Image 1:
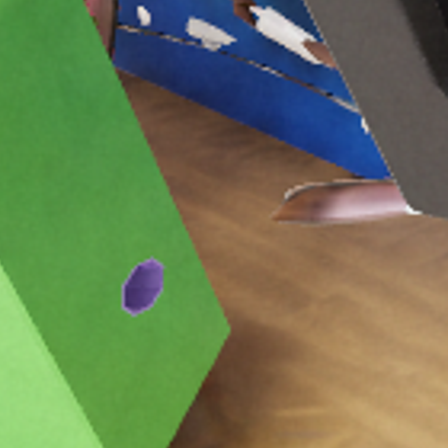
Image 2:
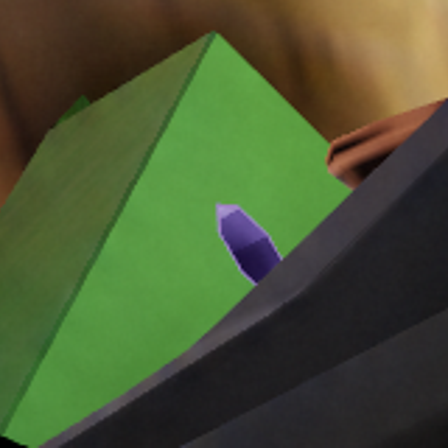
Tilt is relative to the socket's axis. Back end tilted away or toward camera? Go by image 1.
toward

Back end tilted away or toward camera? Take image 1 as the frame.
toward

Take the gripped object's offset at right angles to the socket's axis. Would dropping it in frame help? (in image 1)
Yes

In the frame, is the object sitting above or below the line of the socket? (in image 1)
Above

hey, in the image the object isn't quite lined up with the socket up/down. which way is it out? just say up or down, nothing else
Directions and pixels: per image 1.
up
